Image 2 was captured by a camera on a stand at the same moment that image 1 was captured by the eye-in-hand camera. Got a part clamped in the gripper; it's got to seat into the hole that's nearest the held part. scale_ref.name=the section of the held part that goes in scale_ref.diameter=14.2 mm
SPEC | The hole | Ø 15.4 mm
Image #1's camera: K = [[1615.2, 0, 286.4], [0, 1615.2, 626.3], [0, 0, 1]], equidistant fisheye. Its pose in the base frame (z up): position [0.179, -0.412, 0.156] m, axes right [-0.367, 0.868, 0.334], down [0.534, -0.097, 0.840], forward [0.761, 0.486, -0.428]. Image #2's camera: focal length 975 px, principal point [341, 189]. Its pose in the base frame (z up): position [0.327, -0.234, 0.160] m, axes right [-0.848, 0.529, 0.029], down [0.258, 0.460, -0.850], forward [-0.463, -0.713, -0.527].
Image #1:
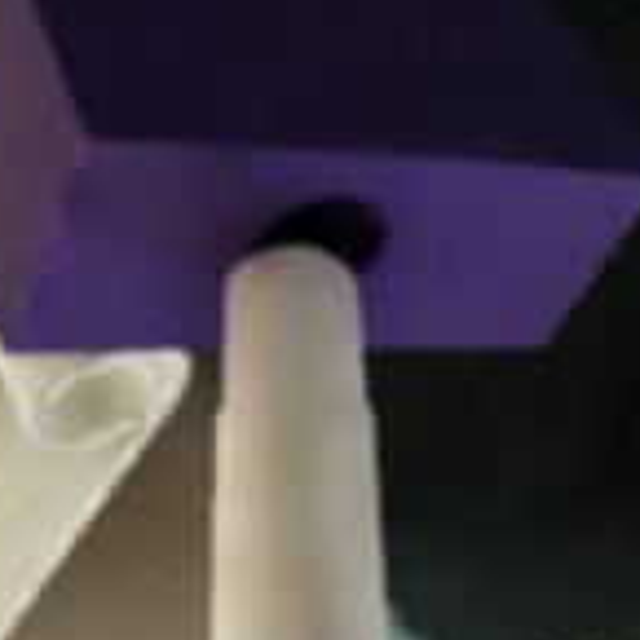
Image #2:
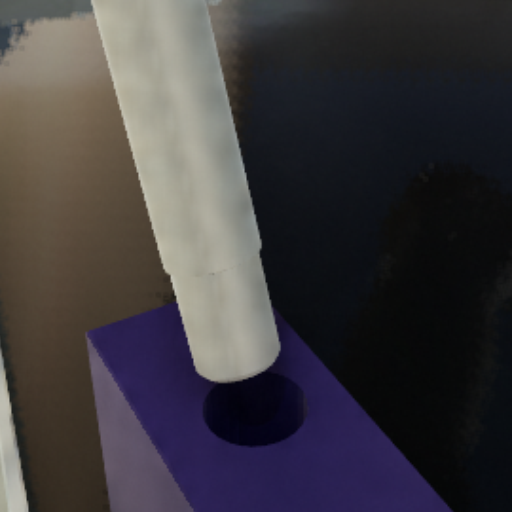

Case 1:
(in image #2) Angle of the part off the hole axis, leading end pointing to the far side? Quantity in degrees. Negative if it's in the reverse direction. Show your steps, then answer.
If it were straight, the part would be seen about 48° from end-on
It's seen about 64° from end-on
Its rear end leans 64 - 48 = 16° to the far side, so its leading end points to the near side
So: -16
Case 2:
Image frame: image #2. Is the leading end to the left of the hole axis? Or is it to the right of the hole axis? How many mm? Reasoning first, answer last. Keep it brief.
Leading end at [239, 362], hole at [255, 407]
Gap along the axis ≈ 4.9 mm
Pushed straight in, it lands at [240, 387]
Its miss has a component of 14.6 px left
Scale that way ≈ 6.75 px/mm
Offset = 14.6 / 6.75 = 2.2 mm
So: 2.2 mm left
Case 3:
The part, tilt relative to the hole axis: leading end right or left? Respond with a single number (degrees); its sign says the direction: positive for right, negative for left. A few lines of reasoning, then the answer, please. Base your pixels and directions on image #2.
Leading end at [239, 362]
30 mm back along its center line: [191, 171]
If it were straight, that would be at [233, 190]
The difference has a component of 42.9 px left
At about 7.45 px/mm, that's 42.9 / 7.45 = 5.8 mm
Its rear end leans asin(5.8 / 30) = 11° that way, so its leading end points right
So: +11
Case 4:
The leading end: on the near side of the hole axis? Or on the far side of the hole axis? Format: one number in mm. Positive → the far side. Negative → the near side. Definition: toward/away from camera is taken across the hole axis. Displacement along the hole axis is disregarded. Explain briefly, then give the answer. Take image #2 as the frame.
Image #2: leading end at [239, 362], hole at [255, 407]
Image #1: leading end at [291, 285], hole at [317, 250]
Let g be the gap along the axis, d the offset away from image #2's camera, and s the offset to the right in image #2
s ≈ -2.2 mm
In image #2 it looks 6.5 mm out along the axis: 0.72 g + 0.7 d + 0.01 s = 6.5
In image #1 it looks 2.0 mm out along the axis: 0.8 g - 0.55 d - 0.24 s = 2.0
Solving: g = 4.8 mm, d = 4.3 mm
So: +4.3
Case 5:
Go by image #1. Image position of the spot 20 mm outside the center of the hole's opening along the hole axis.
[390, 403]
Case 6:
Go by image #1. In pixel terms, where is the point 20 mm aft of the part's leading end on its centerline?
[295, 447]
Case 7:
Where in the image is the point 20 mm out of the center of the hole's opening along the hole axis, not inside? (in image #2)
[253, 299]
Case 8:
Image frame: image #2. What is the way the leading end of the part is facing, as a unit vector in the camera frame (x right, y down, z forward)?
[0.19, 0.94, 0.30]
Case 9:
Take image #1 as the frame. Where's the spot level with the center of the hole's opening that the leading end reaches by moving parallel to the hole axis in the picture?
[274, 249]
